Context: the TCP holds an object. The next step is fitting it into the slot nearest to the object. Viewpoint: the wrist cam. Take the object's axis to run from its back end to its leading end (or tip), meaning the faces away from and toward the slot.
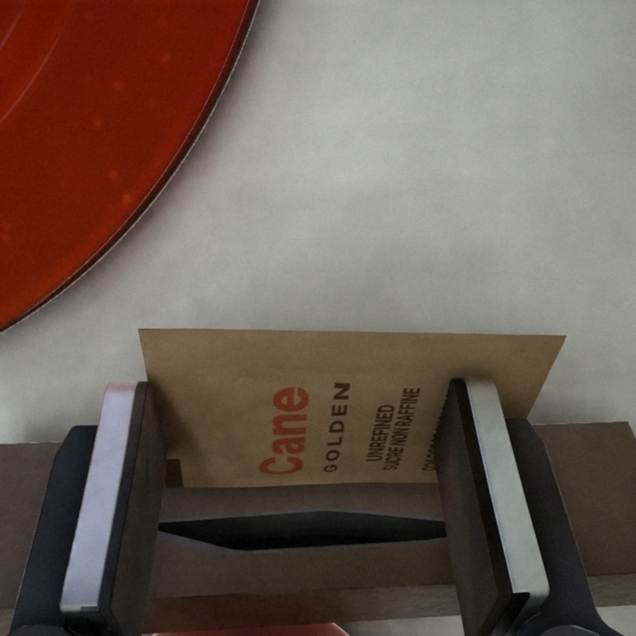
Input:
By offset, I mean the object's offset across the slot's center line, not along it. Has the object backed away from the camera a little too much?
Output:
Yes

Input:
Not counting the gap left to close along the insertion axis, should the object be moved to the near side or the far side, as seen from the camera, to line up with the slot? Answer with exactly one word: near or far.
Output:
near

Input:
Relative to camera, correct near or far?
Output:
Near

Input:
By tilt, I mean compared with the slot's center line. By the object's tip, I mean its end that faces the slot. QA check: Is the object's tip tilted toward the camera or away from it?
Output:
The tip is tilted 2° toward the camera.

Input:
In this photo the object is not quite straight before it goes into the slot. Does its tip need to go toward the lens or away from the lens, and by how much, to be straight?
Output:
Away from the lens, 2°
